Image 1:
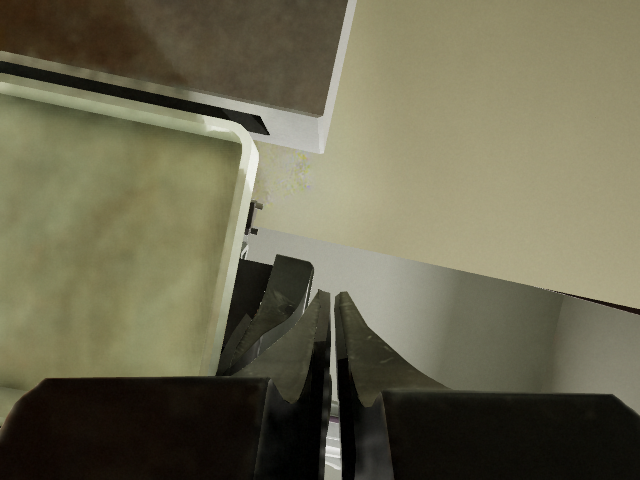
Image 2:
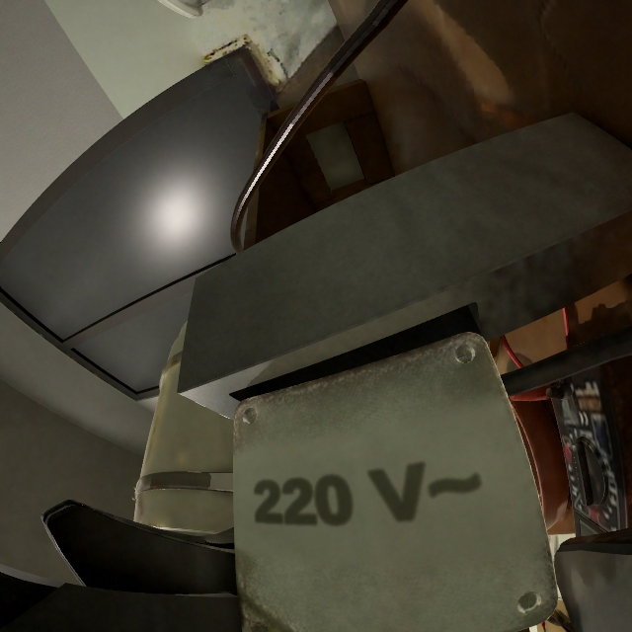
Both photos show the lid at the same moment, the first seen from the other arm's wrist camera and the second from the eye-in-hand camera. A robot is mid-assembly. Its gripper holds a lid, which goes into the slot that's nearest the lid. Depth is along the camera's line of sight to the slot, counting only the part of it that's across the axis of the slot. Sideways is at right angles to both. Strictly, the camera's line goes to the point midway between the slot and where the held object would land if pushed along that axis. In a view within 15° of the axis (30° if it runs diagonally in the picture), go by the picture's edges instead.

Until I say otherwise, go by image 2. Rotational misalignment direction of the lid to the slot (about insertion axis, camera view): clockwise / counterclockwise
clockwise
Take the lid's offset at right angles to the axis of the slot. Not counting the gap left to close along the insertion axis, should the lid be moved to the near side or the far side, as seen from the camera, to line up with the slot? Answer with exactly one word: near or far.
near
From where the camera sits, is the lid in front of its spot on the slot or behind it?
behind
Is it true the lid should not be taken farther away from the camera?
Yes
